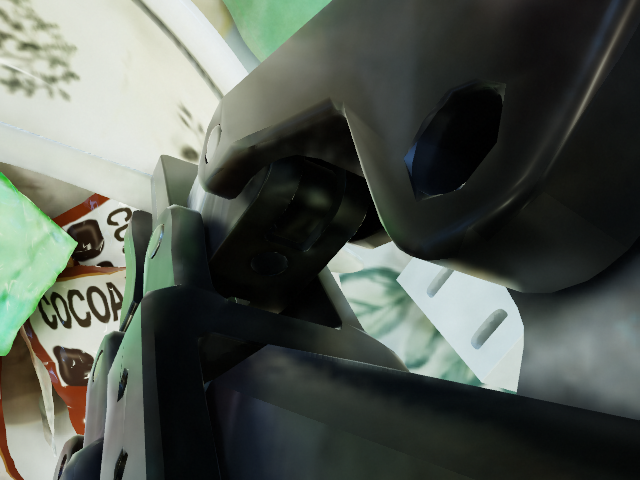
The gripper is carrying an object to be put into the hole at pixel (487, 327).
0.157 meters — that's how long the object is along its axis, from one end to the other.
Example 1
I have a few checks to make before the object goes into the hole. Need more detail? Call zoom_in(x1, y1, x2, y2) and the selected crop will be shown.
zoom_in(310, 160, 560, 410)
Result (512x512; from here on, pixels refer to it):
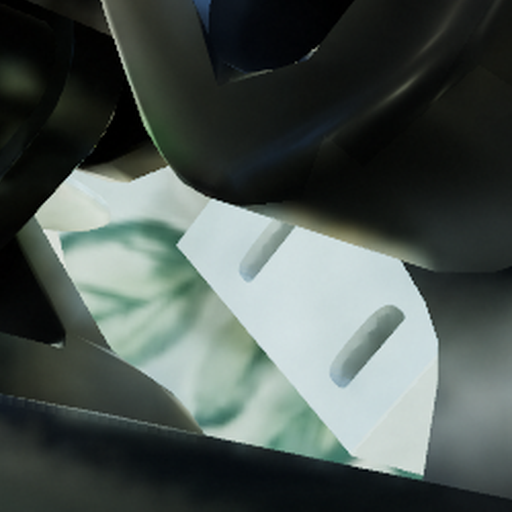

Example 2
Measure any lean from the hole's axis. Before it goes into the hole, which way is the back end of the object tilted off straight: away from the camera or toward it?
The back end is tilted 14.9° away from the camera.

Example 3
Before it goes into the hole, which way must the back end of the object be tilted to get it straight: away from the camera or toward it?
The back end must be tilted 14.9° toward the camera.

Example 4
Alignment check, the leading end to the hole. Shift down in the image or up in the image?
down

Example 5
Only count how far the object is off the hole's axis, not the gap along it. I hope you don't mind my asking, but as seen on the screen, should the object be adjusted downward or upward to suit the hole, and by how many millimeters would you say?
Downward, 3 mm

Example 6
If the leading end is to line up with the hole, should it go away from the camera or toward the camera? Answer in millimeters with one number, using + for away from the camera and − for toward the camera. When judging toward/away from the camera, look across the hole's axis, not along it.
-9
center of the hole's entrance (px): (364, 343)
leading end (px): (108, 220)
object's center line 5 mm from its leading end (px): (75, 208)
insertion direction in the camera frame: [0.75, 0.32, 0.58]
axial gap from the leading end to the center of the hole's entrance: 48 mm
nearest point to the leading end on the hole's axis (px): (142, 259)
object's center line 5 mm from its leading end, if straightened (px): (80, 208)
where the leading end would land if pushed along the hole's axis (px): (326, 307)
